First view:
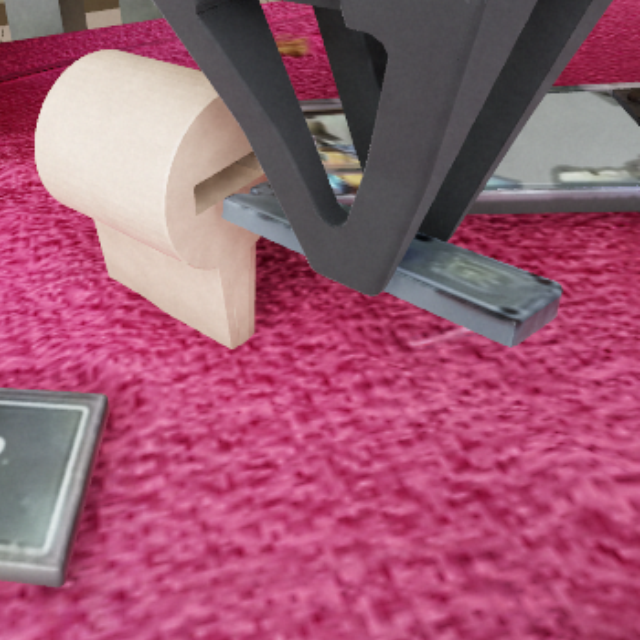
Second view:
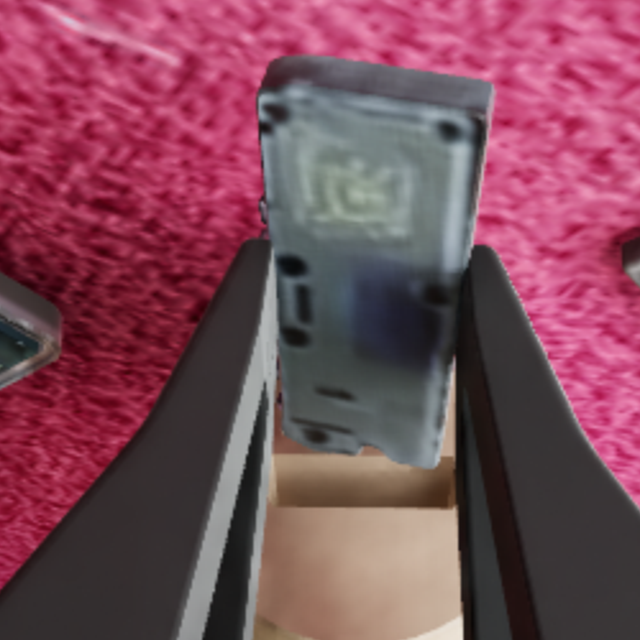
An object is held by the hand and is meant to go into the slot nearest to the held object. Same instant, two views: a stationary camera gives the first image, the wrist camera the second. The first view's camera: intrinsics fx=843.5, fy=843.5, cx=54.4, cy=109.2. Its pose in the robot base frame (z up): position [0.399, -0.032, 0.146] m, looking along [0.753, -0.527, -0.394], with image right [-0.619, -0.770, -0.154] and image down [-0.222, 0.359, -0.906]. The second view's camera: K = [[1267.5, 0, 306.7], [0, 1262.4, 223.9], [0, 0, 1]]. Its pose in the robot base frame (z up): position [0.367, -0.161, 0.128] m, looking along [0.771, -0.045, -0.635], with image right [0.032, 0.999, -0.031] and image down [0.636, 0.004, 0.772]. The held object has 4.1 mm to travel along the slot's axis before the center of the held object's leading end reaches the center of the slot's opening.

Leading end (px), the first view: (245, 195)
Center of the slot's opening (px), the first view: (231, 178)
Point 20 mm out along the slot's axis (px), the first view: (303, 205)
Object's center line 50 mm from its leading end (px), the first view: (455, 279)
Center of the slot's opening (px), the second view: (358, 481)
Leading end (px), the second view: (361, 446)
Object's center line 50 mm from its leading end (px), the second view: (366, 194)
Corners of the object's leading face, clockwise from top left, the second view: (298, 417), (433, 445), (427, 475), (290, 446)
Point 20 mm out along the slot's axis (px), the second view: (358, 402)
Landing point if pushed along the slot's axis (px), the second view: (361, 461)
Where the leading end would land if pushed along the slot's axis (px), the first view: (231, 190)
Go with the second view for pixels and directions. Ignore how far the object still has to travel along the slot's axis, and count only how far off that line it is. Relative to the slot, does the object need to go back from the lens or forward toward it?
Forward toward the lens, 3.0 mm.
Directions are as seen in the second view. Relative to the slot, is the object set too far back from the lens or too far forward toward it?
Too far back from the lens, 3.0 mm.
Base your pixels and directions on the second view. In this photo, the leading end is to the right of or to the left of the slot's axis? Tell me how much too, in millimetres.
Right, 0.4 mm
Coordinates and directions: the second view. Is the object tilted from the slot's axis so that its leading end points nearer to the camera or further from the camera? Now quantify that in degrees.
Nearer, 1°
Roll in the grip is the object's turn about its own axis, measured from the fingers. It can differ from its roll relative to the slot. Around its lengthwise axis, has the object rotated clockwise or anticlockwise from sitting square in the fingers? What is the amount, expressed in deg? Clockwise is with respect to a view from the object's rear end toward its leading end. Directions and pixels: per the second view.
Clockwise, 11°
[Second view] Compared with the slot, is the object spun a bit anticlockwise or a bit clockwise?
clockwise
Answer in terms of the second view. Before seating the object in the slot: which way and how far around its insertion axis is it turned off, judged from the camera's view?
clockwise 13°
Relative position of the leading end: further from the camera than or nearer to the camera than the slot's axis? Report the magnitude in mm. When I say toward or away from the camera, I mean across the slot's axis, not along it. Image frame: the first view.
Further, 1.5 mm
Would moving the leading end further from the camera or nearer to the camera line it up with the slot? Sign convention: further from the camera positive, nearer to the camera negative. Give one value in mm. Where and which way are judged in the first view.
-1.5
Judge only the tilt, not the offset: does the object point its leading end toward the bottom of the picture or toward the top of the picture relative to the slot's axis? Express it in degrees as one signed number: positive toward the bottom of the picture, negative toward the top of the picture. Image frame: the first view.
-1
